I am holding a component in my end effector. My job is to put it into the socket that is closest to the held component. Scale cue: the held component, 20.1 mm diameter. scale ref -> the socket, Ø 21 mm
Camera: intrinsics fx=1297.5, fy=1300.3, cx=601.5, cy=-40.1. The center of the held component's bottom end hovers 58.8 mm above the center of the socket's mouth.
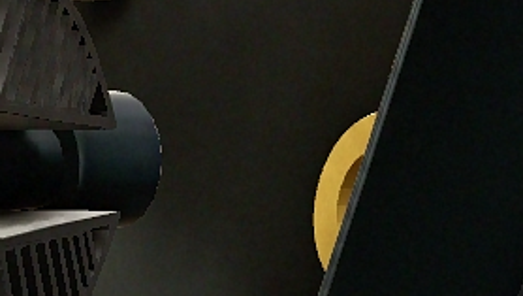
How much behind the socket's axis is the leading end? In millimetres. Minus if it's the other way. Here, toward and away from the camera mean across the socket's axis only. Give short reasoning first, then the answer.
Leading end at [121, 158], socket at [373, 203]
Gap along the axis ≈ 58.8 mm
Pushed straight in, it lands at [410, 198]
Its miss has a component of 36.1 px toward the viewer
Scale that way ≈ 3.57 px/mm
Offset = 36.1 / 3.57 = 10.1 mm
=> -10.1
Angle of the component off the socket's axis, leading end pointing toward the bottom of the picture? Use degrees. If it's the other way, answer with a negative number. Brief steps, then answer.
Leading end at [121, 158]
10 mm back along its center line: [63, 163]
If it were straight, that would be at [59, 150]
The difference has a component of 12.8 px toward the bottom of the picture
At about 7.09 px/mm, that's 12.8 / 7.09 = 1.8 mm
Its rear end leans asin(1.8 / 10) = 10° that way, so its leading end points toward the top of the picture
=> -10
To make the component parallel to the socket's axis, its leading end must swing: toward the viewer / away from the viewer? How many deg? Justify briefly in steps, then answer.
If it were straight, the component would be seen about 60° from end-on
It's seen about 53° from end-on
Its rear end leans 60 - 53 = 7° toward the viewer, so its leading end points away from the viewer
=> Toward, 7°
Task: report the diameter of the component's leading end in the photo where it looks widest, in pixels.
136 px
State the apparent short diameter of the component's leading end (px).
87 px
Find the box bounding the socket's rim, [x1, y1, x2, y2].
[336, 148, 411, 260]
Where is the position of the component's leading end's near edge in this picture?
[166, 163]
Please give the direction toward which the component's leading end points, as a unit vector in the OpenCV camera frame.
[0.54, 0.06, 0.84]
